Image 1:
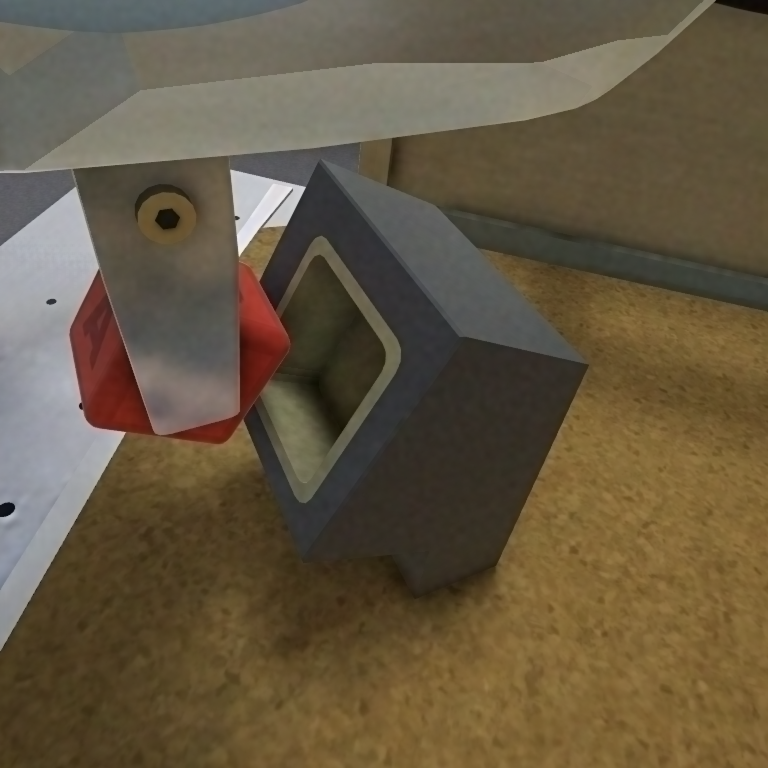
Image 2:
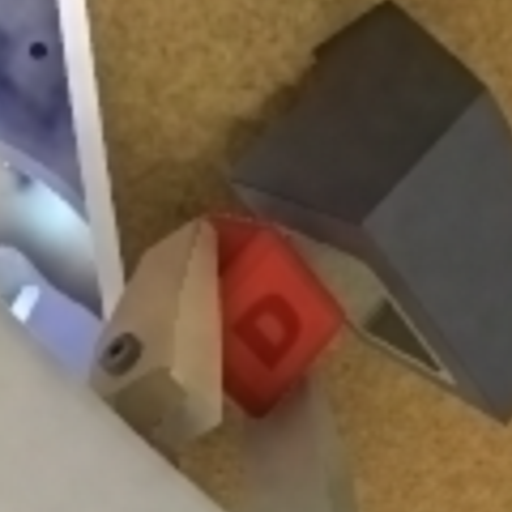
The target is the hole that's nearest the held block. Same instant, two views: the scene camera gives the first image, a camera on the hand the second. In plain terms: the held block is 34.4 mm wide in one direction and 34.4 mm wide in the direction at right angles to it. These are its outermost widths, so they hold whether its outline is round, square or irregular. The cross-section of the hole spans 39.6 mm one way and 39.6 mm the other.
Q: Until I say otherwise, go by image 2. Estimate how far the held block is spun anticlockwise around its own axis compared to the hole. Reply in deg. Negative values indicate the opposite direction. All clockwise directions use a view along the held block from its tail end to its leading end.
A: 0.7
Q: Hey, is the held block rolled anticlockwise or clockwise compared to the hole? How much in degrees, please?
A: Anticlockwise, 0.7°
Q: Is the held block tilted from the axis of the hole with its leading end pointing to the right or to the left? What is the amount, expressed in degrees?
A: Left, 2.6°
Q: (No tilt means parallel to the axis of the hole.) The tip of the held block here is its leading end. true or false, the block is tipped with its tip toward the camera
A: false
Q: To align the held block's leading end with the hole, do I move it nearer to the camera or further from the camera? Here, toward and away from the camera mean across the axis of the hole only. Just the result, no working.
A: Nearer
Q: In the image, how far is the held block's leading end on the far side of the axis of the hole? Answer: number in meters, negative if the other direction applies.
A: 0.0010
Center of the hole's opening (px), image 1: (310, 366)
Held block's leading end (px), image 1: (241, 354)
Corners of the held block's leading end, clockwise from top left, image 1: (254, 265), (298, 345), (228, 448), (196, 362)
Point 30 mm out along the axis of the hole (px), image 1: (184, 348)
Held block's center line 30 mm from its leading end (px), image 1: (121, 324)
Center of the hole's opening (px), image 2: (361, 302)
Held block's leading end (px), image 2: (279, 260)
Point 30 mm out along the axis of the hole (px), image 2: (277, 391)
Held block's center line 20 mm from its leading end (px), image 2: (226, 320)
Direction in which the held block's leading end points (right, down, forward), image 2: [0.66, -0.71, 0.25]
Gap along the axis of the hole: 0.0064 m
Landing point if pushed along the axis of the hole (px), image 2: (297, 242)
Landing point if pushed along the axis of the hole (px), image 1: (264, 358)
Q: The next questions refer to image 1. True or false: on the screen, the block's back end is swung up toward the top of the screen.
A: True
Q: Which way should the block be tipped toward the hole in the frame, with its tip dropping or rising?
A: rising
